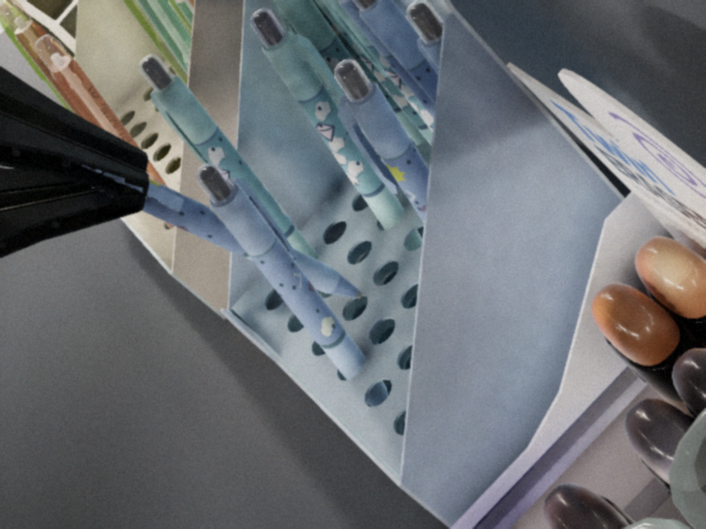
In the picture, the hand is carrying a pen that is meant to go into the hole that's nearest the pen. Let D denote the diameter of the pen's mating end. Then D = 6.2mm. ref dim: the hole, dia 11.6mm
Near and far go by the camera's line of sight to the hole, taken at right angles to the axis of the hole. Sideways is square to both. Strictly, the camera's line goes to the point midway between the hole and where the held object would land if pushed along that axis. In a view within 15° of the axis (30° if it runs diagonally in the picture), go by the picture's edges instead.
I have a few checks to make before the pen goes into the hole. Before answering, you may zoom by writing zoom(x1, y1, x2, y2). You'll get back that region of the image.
zoom(270, 210, 390, 330)
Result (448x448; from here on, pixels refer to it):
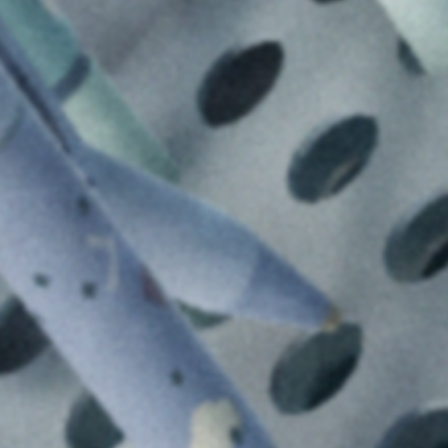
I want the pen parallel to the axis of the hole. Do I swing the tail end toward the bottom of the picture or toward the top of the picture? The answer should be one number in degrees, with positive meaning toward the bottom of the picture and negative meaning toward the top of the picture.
-14
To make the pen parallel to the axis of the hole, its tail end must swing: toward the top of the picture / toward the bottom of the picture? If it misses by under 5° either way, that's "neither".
Up
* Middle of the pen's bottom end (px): (336, 320)
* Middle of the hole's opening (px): (316, 365)
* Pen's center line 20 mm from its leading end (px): (176, 244)
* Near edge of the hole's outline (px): (341, 388)
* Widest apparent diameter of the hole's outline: 119 px
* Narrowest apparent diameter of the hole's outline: 67 px
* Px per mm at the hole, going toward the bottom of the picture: 10.2
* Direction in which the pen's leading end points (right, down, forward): [0.78, 0.37, 0.51]
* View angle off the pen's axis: 59°
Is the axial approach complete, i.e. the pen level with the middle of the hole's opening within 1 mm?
Yes
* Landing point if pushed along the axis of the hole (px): (341, 324)
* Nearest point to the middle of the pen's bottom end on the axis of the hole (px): (311, 360)
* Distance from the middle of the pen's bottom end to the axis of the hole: 4.8 mm
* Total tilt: 15°
